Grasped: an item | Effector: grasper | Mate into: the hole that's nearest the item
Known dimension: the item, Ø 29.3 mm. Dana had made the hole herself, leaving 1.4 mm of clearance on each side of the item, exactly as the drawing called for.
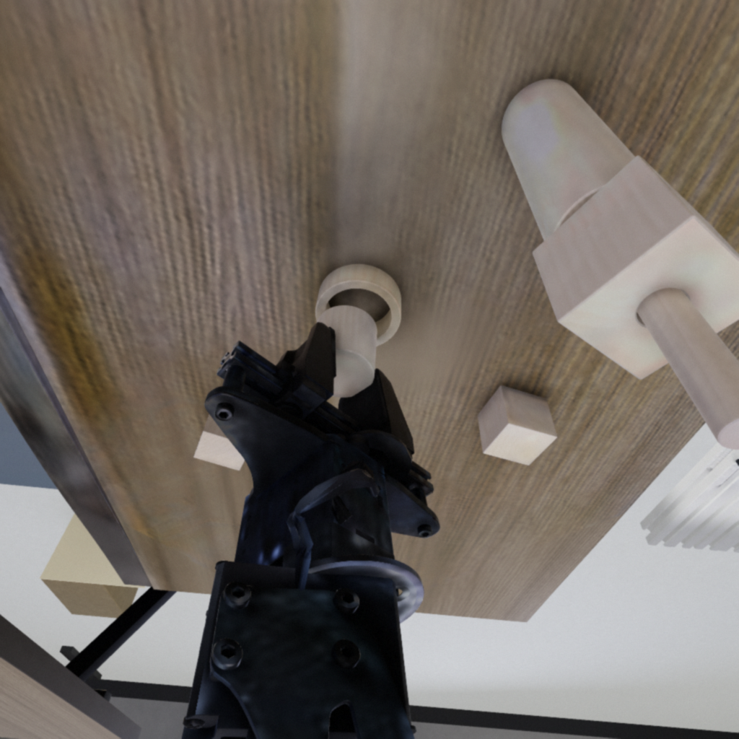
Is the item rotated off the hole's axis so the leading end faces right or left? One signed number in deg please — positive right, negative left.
0
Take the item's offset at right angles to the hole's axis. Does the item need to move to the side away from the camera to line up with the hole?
No
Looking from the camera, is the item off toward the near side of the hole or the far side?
Far side
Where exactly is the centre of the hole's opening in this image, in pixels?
(357, 317)
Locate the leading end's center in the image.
(346, 330)
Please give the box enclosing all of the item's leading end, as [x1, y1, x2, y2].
[315, 305, 377, 353]
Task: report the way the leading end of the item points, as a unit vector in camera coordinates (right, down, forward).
[0.05, -0.68, 0.73]
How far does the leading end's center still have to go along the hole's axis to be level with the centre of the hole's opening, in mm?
8.5 mm
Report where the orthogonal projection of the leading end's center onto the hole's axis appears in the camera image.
(356, 328)
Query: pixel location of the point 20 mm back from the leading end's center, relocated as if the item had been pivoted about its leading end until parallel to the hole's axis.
(342, 358)
